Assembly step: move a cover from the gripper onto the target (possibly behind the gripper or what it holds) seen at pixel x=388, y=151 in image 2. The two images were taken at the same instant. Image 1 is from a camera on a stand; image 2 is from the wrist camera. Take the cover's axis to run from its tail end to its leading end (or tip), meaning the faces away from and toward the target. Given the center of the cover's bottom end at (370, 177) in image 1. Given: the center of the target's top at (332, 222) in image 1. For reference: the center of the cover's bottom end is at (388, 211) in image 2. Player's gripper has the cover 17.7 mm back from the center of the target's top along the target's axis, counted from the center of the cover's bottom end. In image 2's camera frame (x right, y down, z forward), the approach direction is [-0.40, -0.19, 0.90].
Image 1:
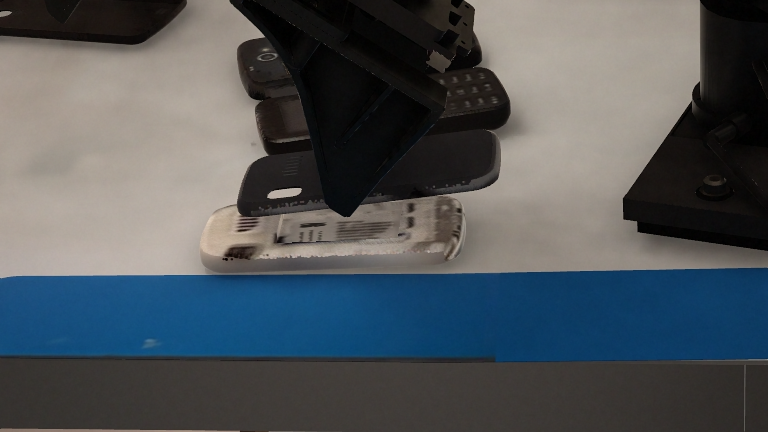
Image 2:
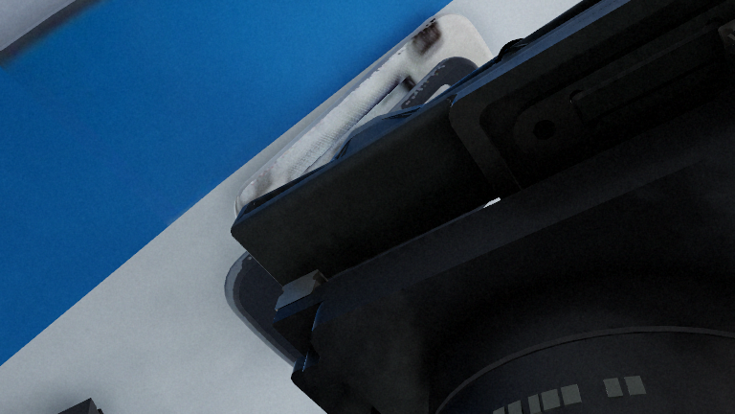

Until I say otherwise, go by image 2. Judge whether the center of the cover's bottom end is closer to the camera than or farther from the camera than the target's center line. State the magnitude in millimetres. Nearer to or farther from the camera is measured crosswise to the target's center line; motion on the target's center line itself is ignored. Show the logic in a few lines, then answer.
Image 2: leading end at (388, 211), target at (388, 151)
Image 1: leading end at (370, 177), target at (332, 222)
Let g be the gap along the axis, d the offset away from image 2's camera, and s the offset downward in image 2
s ≈ 20.5 mm
In image 2 it looks 4.7 mm out along the axis: 0.44 g + 0.89 d - 0.11 s = 4.7
In image 1 it looks 18.7 mm out along the axis: 0.88 g + 0.44 d + 0.17 s = 18.7
Solving: g = 17.8 mm, d = -1.0 mm
Answer: closer, 1.0 mm

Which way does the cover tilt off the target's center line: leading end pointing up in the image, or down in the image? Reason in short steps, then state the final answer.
Leading end at (388, 211)
10 mm back along its center line: (403, 215)
If it were straight, that would be at (401, 217)
The difference has a component of 2.2 px up in the image
At about 3.0 px/mm, that's 2.2 / 3.0 = 0.7 mm
Its tail end leans asin(0.7 / 10) = 4° that way, so its leading end points down in the image
Answer: down

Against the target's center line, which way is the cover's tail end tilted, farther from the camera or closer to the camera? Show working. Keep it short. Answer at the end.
Leading end at (388, 211)
10 mm back along its center line: (403, 215)
If it were straight, that would be at (401, 217)
The difference has a component of 1.2 px farther from the camera
At about 2.61 px/mm, that's 1.2 / 2.61 = 0.5 mm
Its tail end leans asin(0.5 / 10) = 3° that way, so its leading end points closer to the camera
Answer: farther
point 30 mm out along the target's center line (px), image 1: (325, 164)
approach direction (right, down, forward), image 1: [0.09, 0.88, 0.47]
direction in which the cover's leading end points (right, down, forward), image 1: [0.17, 0.87, 0.46]
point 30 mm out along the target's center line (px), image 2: (427, 160)
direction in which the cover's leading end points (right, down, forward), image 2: [-0.46, -0.13, 0.88]
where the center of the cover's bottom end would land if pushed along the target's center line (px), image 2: (368, 202)
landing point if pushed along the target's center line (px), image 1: (373, 211)
